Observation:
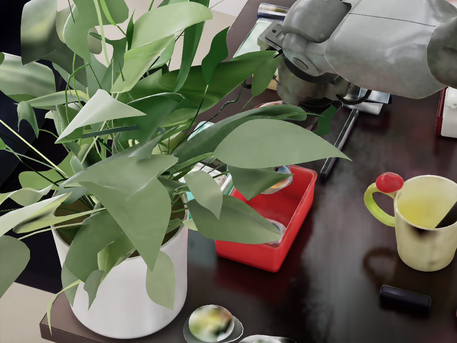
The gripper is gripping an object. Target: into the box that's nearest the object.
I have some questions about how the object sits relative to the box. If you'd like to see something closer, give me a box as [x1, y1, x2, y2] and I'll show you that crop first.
[130, 50, 360, 280]
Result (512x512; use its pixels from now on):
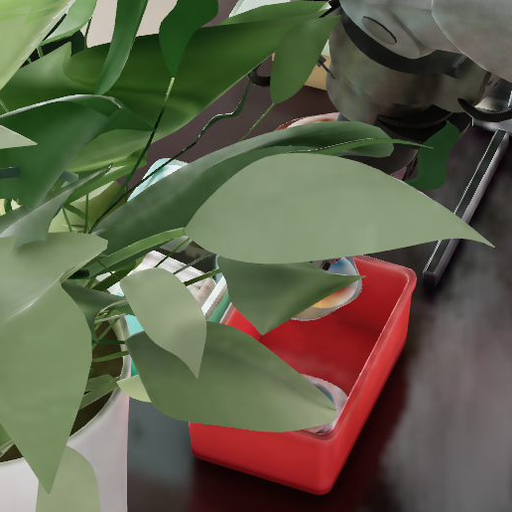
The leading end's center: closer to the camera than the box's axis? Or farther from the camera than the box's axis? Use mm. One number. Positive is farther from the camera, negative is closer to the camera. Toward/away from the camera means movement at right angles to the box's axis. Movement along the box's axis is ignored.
38.3
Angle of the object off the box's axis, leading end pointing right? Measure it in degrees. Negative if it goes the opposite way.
-6
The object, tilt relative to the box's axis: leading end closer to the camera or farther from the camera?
farther
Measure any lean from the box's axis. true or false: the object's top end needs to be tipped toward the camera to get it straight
false
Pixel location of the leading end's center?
[308, 276]
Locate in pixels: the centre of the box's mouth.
[300, 331]
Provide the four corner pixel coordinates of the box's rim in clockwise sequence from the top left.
[275, 233], [412, 272], [327, 436], [185, 393]
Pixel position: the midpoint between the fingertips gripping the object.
[315, 276]
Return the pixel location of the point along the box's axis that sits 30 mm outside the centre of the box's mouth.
[301, 296]
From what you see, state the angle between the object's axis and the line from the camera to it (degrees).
40°
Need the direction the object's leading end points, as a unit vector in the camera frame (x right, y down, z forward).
[-0.09, 0.63, 0.77]
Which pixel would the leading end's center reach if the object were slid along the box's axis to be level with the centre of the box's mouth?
[308, 284]
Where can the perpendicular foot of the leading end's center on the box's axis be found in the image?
[300, 323]
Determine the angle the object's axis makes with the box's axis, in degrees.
8°
